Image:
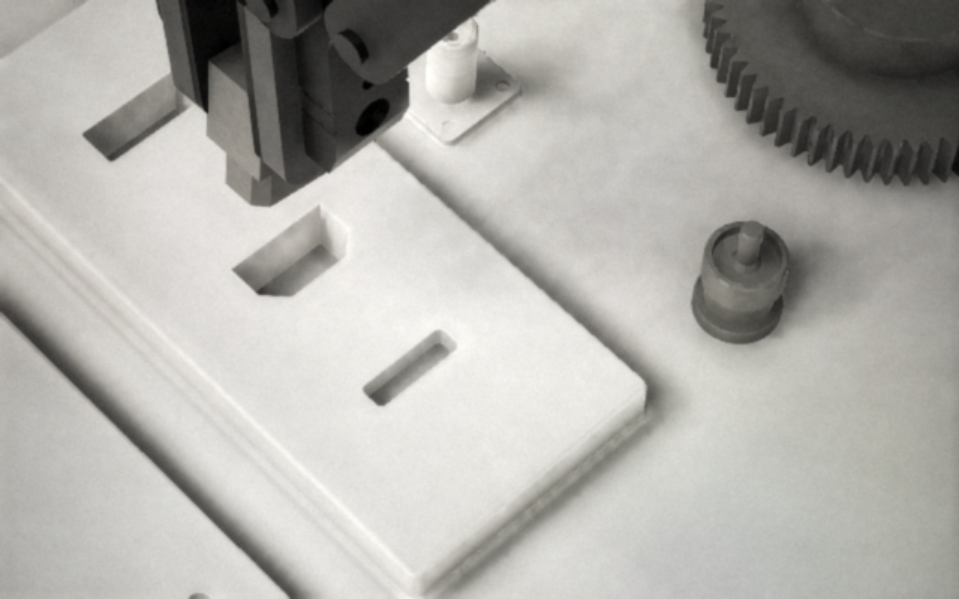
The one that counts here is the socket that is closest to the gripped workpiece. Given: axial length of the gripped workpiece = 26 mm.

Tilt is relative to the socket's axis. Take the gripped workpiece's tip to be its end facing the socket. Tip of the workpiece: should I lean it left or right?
Right.
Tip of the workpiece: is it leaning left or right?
Left.
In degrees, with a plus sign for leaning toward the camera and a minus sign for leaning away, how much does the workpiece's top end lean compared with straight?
-7°
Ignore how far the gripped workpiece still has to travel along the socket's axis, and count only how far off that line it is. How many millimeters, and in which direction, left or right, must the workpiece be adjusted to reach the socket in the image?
1.6 mm, right
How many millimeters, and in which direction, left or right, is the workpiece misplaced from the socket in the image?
1.6 mm, left
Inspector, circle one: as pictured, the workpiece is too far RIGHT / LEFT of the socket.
Left
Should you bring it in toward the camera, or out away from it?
Out away from it
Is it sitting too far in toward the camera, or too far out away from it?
Too far in toward the camera
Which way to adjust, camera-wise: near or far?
Far.
